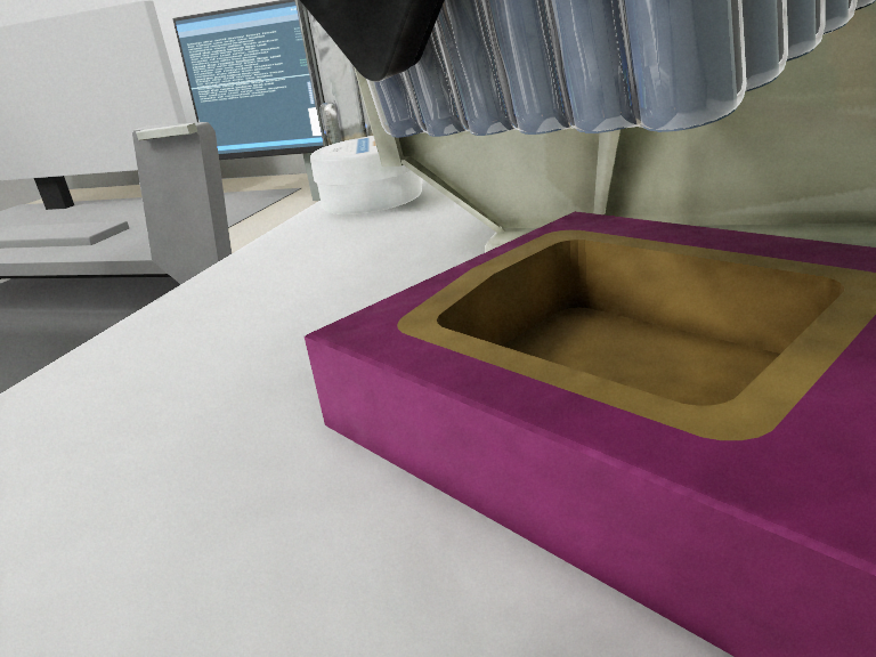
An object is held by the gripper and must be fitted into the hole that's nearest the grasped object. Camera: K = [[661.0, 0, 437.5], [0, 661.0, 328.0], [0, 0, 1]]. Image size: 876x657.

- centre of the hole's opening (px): (620, 299)
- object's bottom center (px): (600, 72)
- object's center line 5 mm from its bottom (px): (595, 40)
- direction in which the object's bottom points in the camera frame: [0.28, 0.83, 0.49]
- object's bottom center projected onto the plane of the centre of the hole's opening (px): (607, 337)
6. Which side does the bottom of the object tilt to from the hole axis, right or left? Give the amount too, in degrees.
right, 7.7°
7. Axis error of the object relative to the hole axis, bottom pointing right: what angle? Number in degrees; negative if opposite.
7.7
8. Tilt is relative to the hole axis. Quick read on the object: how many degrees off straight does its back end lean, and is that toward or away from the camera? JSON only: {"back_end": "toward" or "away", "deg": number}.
{"back_end": "toward", "deg": 7.5}
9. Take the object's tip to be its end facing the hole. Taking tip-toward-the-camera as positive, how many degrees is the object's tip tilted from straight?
-7.5 degrees
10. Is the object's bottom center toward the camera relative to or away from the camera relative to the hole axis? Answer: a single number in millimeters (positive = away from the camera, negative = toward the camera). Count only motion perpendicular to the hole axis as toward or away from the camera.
-17.9
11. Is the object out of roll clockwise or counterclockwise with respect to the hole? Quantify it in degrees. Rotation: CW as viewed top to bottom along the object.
clockwise, 1.4°
